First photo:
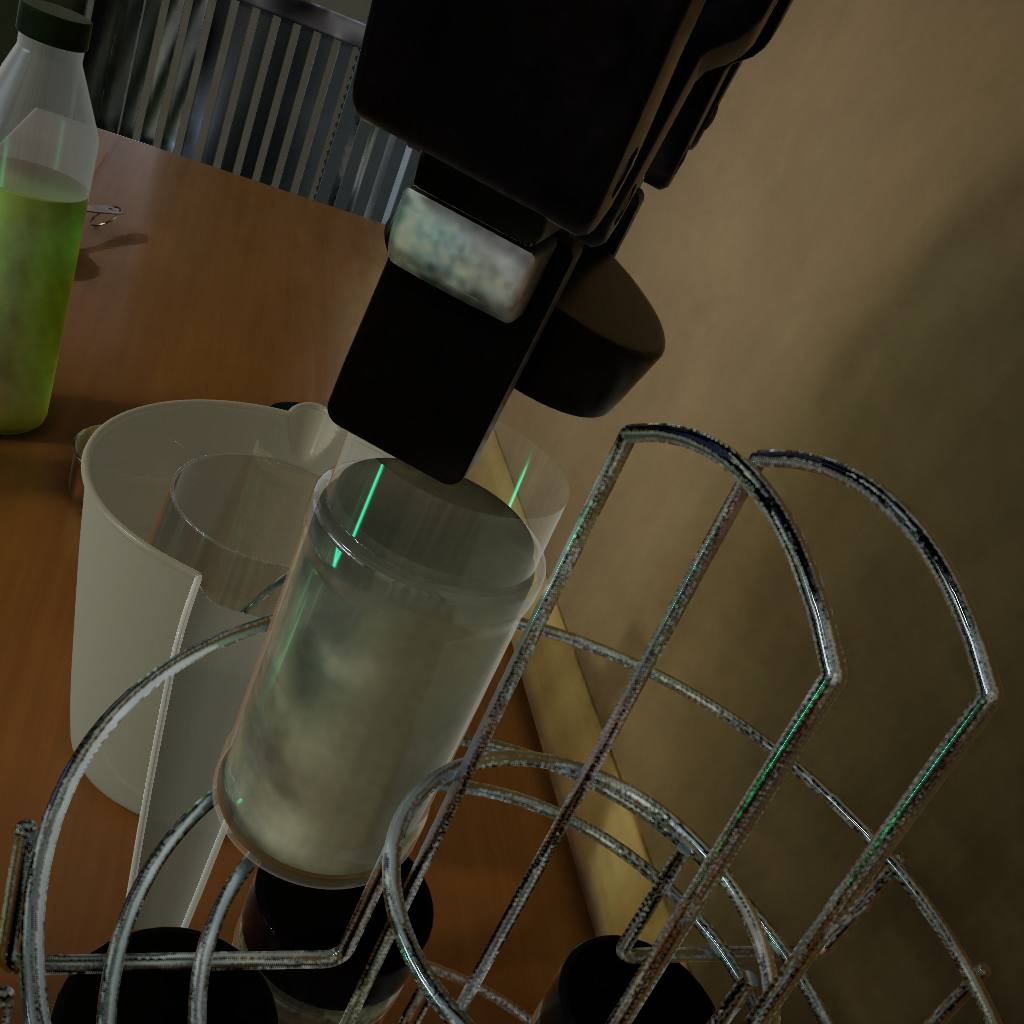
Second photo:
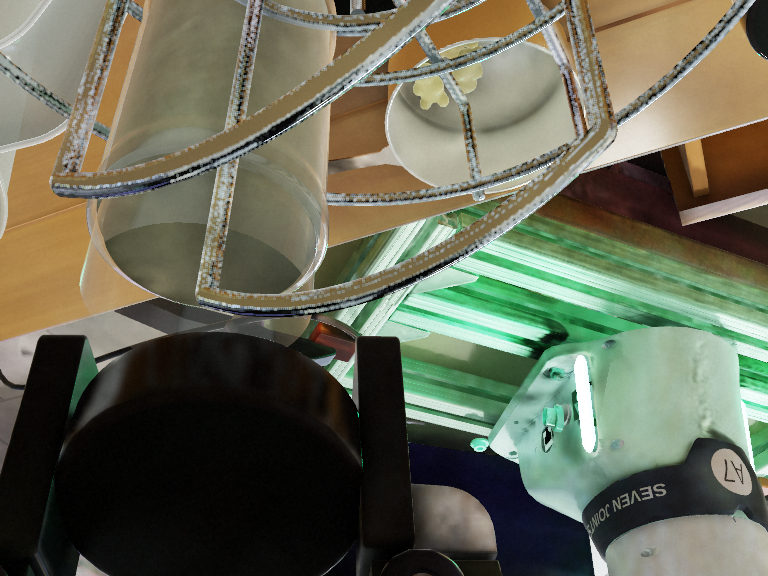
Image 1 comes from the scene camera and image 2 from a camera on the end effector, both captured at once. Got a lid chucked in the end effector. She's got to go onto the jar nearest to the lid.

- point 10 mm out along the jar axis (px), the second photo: (200, 288)
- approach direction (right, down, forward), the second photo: [-0.01, -0.78, 0.63]
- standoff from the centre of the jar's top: 40.3 mm
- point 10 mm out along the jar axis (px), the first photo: (457, 466)
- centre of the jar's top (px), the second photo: (207, 246)
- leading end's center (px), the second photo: (221, 446)
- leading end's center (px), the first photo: (504, 313)
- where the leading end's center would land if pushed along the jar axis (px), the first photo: (419, 525)
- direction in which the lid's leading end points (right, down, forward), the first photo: [-0.61, 0.64, 0.46]

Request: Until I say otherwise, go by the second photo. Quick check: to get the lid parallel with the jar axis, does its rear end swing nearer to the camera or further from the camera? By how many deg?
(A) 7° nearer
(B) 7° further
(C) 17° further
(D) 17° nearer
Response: C

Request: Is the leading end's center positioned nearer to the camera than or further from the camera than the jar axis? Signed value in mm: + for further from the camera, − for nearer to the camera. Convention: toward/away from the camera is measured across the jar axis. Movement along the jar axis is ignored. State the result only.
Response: 0.1

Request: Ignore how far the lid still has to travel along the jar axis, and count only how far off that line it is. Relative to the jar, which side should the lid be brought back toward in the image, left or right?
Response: Left
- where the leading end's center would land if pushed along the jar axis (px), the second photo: (244, 251)
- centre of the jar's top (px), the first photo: (437, 513)

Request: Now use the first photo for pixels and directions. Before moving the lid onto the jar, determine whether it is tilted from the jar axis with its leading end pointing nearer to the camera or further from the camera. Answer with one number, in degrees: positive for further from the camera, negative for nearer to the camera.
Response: 4

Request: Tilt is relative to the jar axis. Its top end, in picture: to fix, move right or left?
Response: left
